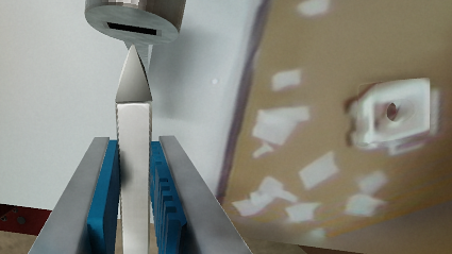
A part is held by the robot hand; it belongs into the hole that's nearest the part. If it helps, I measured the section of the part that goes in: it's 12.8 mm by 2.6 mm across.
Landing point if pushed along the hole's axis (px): (134, 29)
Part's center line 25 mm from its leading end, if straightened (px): (120, 124)

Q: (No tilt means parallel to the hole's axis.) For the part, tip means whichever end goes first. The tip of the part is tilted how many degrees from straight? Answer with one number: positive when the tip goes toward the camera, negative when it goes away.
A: +3°

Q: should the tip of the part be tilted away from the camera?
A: yes

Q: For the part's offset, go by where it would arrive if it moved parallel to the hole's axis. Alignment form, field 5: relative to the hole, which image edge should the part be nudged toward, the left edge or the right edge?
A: Left edge

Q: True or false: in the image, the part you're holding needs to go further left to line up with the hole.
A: True

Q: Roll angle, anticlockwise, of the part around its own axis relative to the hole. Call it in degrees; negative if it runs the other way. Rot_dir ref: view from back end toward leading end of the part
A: -6
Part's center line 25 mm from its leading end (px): (134, 125)

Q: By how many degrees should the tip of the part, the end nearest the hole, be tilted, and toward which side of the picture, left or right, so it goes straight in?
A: 11° to the right

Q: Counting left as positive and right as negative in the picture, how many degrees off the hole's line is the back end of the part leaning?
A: -11°
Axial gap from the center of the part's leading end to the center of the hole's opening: 3 mm
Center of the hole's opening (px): (132, 28)
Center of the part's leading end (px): (132, 41)

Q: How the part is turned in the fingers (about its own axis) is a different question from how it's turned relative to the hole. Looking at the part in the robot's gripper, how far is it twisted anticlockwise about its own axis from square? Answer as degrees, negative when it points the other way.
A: -1

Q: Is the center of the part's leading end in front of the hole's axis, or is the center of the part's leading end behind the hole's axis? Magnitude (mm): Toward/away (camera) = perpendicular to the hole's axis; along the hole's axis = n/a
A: 0 mm
